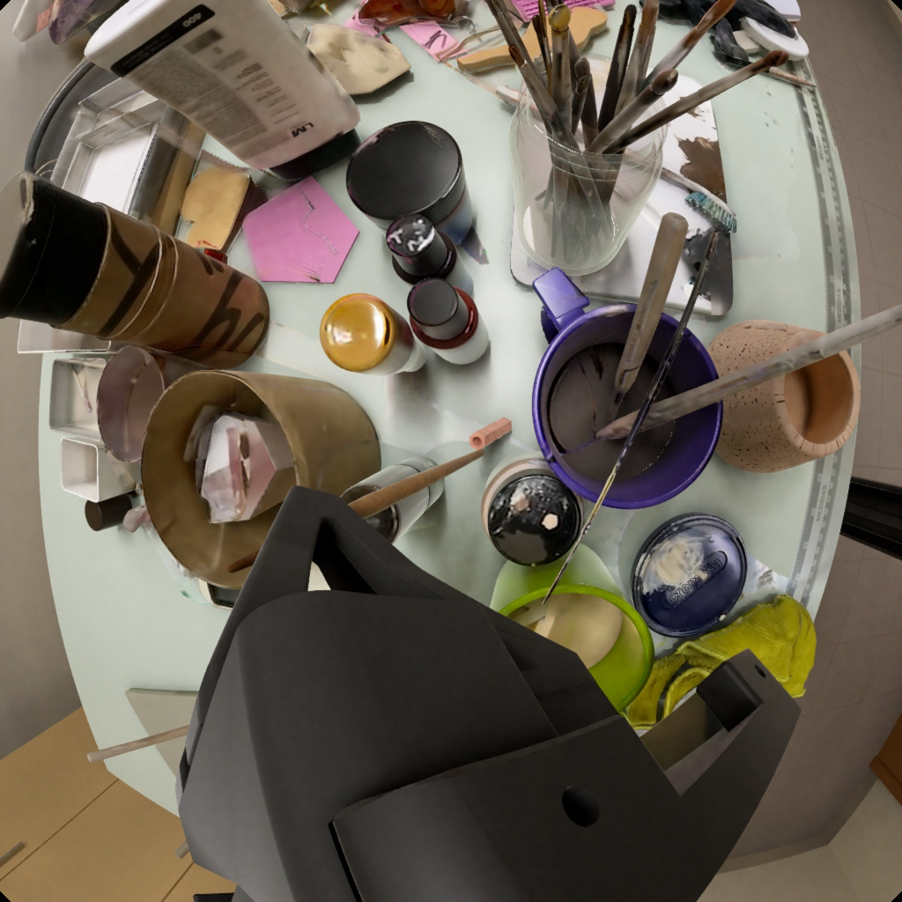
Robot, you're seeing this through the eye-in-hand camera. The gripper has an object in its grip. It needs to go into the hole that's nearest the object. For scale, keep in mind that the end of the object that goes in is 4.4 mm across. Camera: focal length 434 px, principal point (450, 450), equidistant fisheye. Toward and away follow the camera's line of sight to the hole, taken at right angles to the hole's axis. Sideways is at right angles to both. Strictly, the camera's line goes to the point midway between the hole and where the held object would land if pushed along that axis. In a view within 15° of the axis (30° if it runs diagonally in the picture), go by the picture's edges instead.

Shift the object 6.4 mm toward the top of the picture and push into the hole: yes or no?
No. Tilt the object's rear end 3° toward the bottom of the picture and 9° further from the camera, pivoting on its leading end. Then make that move, and slide it straight in.

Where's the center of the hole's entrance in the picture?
(477, 441)

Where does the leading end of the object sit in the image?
(482, 452)

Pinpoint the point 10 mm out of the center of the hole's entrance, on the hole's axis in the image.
(468, 446)

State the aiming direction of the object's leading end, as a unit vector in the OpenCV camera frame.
[0.38, -0.14, 0.92]

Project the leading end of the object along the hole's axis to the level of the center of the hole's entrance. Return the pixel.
(483, 451)

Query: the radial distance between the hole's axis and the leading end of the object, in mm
6.4

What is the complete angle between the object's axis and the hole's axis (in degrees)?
9
